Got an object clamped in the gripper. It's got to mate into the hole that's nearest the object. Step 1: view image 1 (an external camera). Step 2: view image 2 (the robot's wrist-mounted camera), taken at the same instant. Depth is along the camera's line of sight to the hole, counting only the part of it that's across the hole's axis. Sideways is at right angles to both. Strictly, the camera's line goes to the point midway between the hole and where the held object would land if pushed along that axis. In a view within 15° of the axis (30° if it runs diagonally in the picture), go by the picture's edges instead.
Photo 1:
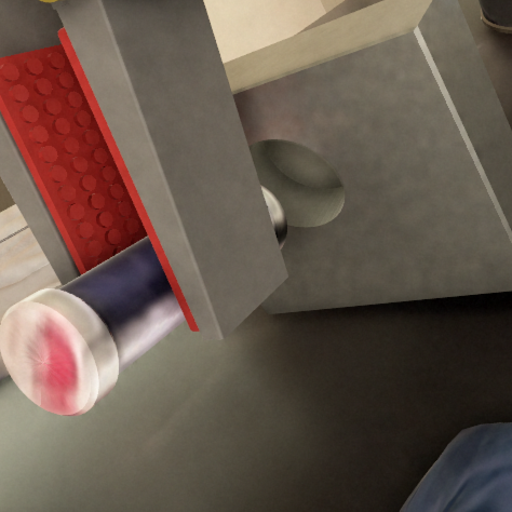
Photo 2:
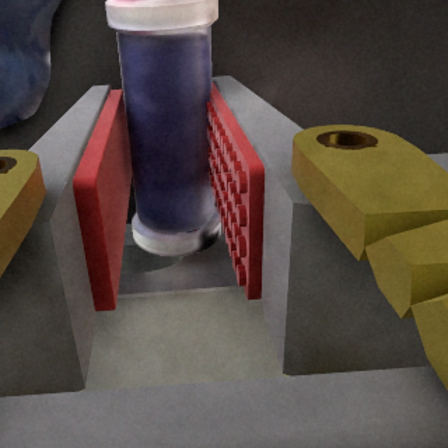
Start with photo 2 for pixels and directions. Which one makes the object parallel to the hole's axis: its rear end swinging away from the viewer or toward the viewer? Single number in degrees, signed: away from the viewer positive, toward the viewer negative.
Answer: 22.6
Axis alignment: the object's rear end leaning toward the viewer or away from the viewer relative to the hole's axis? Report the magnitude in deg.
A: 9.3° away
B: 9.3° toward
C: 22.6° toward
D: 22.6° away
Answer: C
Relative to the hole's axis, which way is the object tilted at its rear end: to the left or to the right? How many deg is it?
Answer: left, 1.6°
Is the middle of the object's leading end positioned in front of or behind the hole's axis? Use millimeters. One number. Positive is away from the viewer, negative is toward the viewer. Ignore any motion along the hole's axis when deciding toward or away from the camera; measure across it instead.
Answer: 4.3
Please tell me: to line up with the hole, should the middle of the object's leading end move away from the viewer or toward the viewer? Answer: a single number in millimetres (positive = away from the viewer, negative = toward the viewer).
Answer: -4.3
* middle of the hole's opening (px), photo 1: (288, 185)
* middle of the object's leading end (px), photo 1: (248, 220)
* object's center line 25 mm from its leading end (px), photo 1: (174, 259)
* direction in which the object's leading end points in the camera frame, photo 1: [0.44, -0.29, 0.85]
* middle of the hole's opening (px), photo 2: (129, 257)
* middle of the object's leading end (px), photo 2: (177, 233)
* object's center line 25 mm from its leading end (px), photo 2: (171, 147)
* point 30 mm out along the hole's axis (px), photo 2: (120, 139)
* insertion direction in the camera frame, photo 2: [0.06, 0.99, 0.16]
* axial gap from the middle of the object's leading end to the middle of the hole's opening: 4.4 mm
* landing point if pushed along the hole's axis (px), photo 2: (178, 249)
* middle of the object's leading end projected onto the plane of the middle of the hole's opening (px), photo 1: (256, 208)
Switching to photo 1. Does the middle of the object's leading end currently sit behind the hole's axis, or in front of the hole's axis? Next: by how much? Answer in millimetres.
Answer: behind, 13.1 mm
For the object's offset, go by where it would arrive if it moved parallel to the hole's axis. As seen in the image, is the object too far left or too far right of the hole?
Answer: Too far left
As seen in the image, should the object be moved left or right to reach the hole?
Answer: Right
